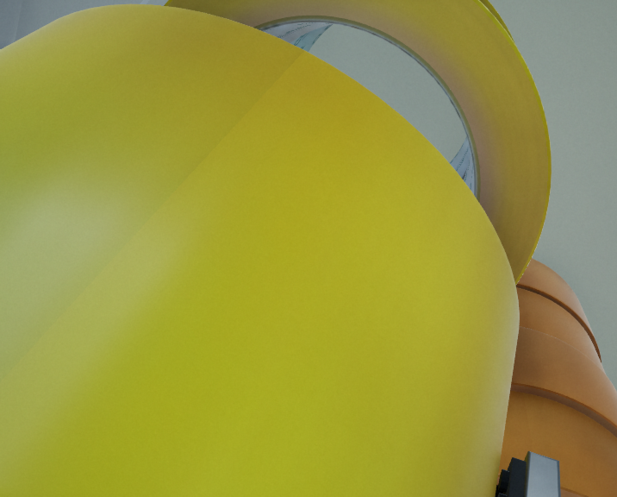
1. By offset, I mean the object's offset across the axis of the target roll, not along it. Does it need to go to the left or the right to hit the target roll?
right
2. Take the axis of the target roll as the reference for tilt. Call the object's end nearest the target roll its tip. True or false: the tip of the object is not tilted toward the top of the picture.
False
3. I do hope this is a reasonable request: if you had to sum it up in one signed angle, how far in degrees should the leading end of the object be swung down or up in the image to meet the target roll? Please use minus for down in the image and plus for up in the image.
-21°
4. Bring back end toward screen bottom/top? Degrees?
Toward screen top, 21°
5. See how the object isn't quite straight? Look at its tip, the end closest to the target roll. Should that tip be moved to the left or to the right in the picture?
Left
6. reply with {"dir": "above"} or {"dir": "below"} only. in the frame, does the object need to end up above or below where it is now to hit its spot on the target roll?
{"dir": "above"}
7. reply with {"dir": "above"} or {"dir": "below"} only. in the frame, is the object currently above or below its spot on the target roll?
{"dir": "below"}
